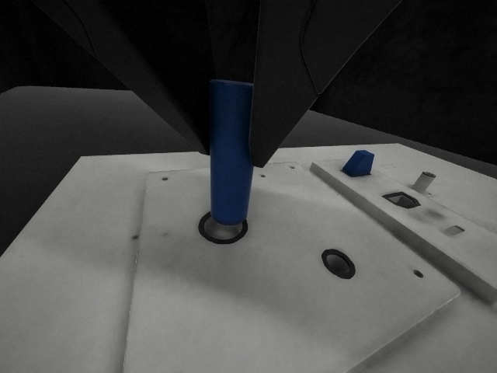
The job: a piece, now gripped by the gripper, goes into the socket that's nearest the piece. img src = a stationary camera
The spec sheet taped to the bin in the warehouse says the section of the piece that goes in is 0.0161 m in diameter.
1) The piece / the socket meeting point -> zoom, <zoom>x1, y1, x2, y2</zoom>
<zoom>130, 50, 330, 250</zoom>
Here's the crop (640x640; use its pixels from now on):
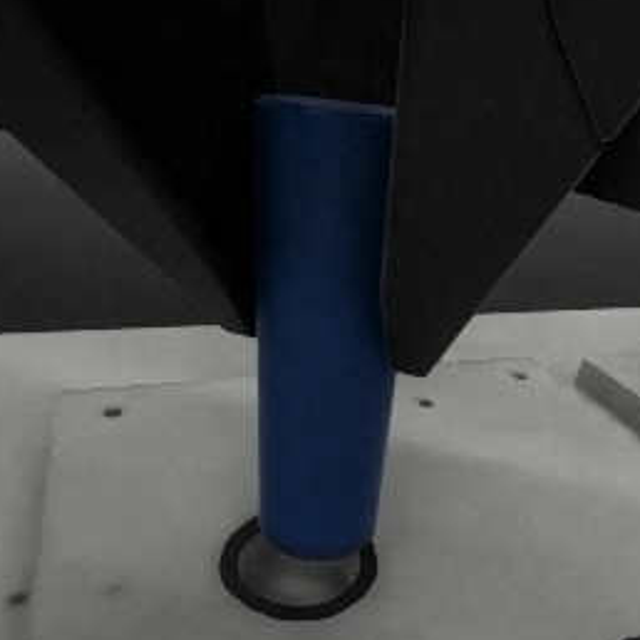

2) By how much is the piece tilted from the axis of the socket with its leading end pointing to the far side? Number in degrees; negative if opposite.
-1

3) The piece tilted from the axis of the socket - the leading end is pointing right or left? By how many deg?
0 degrees

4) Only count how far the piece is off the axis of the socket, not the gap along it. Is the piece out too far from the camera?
Yes

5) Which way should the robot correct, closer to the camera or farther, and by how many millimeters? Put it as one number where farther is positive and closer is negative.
-1.0 mm

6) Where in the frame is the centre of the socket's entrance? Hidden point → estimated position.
(300, 558)

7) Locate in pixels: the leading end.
(318, 522)

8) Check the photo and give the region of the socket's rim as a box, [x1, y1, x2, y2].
[238, 517, 360, 606]

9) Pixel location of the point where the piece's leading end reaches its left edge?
(258, 519)

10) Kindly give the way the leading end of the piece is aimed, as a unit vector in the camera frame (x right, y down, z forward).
[-0.11, 0.84, 0.53]

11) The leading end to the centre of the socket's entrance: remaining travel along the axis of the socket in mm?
6.0 mm

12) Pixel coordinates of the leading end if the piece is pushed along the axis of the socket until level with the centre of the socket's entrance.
(315, 553)

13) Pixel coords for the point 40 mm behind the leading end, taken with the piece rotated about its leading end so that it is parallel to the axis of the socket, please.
(341, 219)
